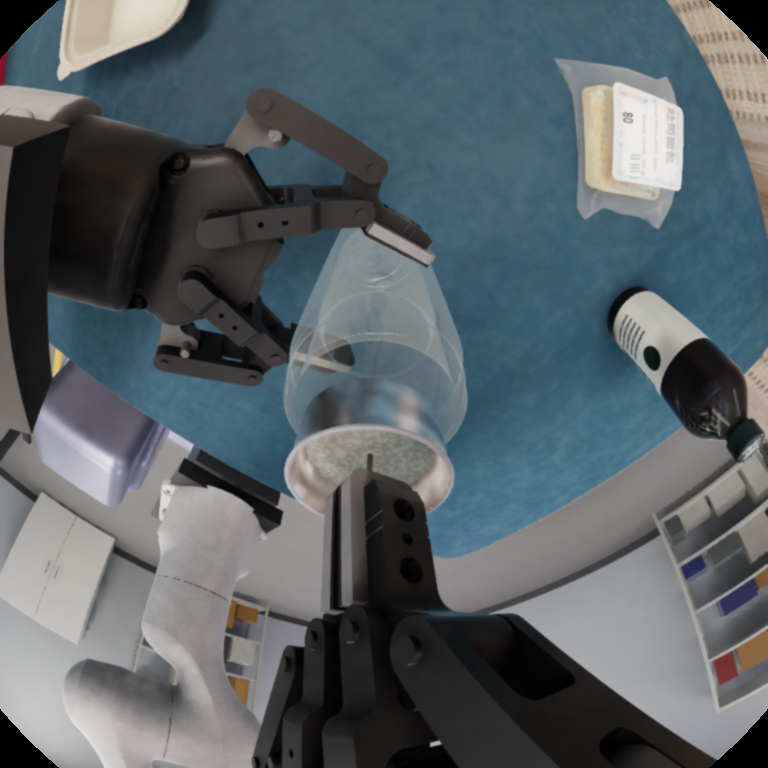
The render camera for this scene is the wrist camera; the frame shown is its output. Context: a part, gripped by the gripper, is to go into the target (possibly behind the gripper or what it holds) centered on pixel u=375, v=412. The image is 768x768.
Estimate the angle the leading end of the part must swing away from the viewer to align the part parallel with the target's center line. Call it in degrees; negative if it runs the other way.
0
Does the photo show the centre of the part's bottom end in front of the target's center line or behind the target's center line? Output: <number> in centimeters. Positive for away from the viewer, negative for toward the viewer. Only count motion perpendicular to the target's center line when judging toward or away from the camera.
0.79
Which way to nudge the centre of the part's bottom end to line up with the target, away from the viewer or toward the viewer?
Toward
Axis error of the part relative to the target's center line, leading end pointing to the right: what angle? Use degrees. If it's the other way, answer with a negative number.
0
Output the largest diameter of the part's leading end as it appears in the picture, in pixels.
139
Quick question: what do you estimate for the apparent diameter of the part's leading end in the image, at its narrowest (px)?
98
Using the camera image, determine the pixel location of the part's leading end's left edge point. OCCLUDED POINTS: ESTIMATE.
(302, 430)
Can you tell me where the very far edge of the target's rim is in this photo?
(373, 463)
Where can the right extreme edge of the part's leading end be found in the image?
(440, 436)
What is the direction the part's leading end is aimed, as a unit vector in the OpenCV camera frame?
[0.01, -0.61, 0.79]
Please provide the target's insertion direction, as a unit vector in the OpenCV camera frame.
[0.00, -0.62, 0.79]
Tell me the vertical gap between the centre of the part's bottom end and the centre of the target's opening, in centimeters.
0.25
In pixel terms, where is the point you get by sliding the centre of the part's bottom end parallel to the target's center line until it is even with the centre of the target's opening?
(371, 428)
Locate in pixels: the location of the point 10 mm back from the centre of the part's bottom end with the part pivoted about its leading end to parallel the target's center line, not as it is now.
(370, 456)
